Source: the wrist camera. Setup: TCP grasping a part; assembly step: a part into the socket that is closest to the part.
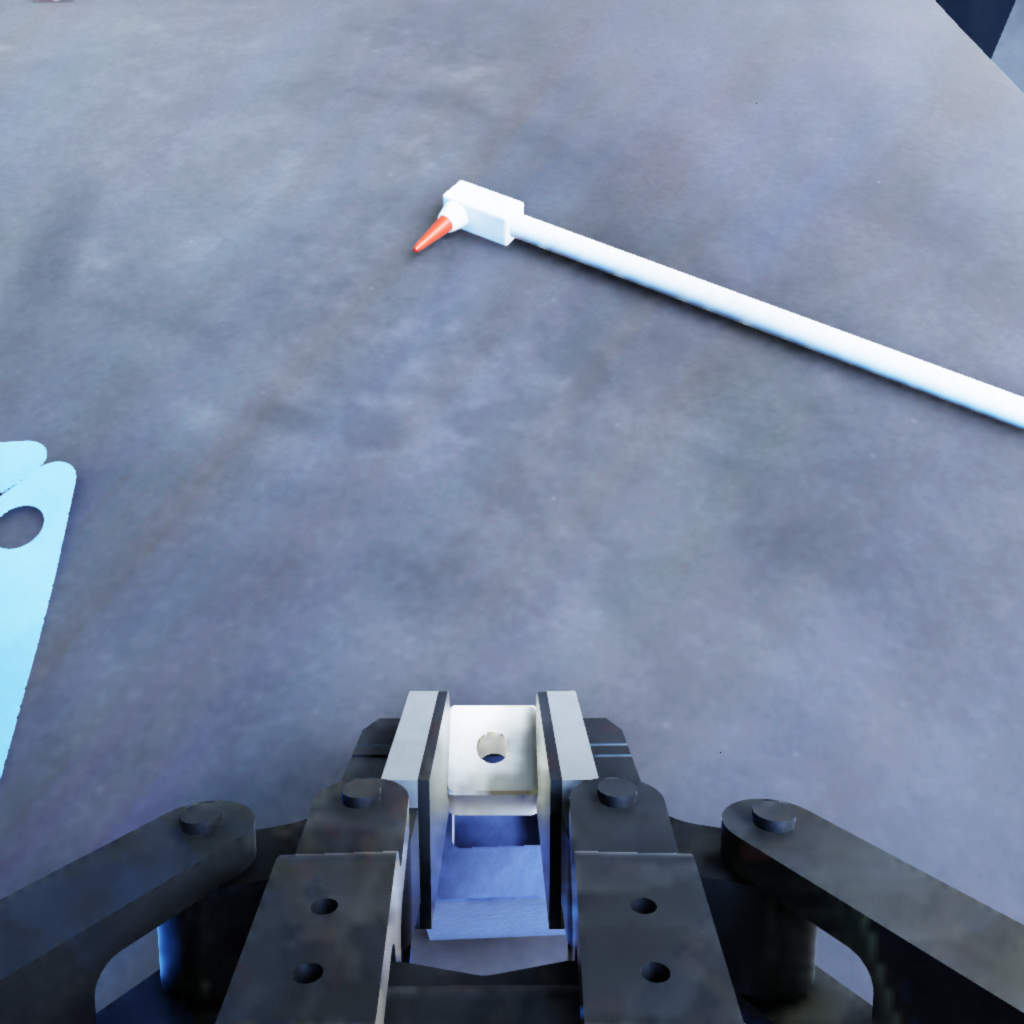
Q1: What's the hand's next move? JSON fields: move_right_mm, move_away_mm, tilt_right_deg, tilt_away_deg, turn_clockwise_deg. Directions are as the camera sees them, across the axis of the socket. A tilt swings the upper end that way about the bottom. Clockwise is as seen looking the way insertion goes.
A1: {"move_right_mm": 0.5, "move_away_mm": -2.9, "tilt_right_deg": 0, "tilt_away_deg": 1, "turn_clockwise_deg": -2}

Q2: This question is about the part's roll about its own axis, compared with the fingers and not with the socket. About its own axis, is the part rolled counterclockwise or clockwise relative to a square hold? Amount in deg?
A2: 0.5° clockwise

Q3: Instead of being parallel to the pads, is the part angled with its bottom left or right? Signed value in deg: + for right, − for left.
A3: +0.6
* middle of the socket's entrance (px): [497, 799]
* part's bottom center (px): [494, 771]
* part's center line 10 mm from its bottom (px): [493, 751]
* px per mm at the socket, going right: 5.2
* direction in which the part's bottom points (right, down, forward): [0.00, 0.60, 0.80]
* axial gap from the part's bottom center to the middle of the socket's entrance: 6.8 mm
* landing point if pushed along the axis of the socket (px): [494, 785]
